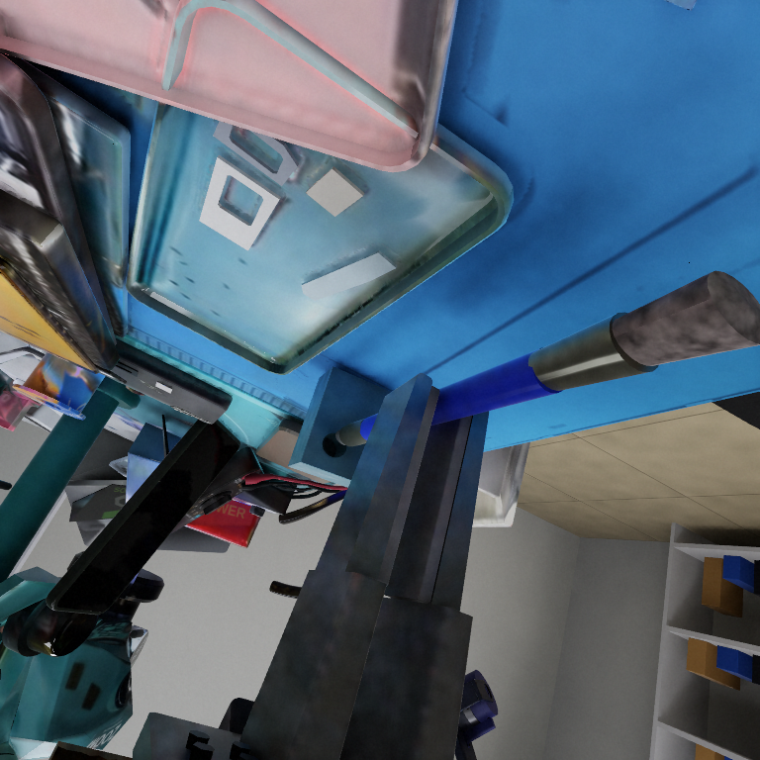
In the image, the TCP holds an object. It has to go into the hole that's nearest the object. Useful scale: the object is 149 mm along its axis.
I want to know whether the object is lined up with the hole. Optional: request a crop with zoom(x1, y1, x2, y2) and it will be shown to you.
zoom(300, 400, 400, 500)
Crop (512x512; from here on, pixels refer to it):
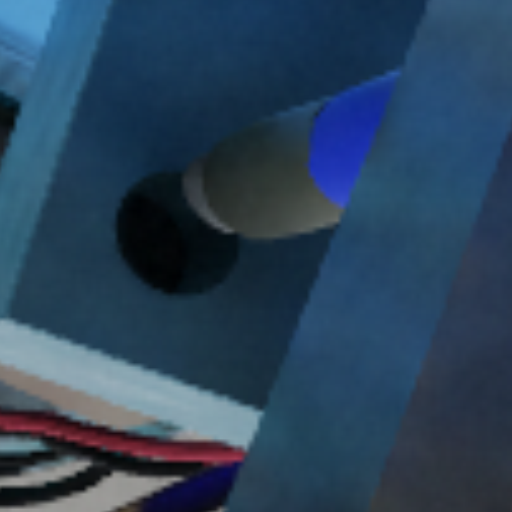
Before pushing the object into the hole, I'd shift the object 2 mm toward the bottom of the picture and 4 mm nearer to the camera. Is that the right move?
Yes. It's already straight, so go ahead.
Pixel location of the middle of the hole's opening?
x=178, y=233
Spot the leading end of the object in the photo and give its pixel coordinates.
x=229, y=193
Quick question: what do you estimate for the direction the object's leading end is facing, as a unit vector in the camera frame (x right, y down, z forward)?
[-0.41, 0.22, 0.88]
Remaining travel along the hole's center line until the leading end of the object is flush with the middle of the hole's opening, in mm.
3 mm
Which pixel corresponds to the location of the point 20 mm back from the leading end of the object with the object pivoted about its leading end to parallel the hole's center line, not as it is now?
x=325, y=157
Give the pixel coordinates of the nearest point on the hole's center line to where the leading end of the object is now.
x=192, y=228
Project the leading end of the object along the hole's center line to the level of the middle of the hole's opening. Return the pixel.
x=216, y=199
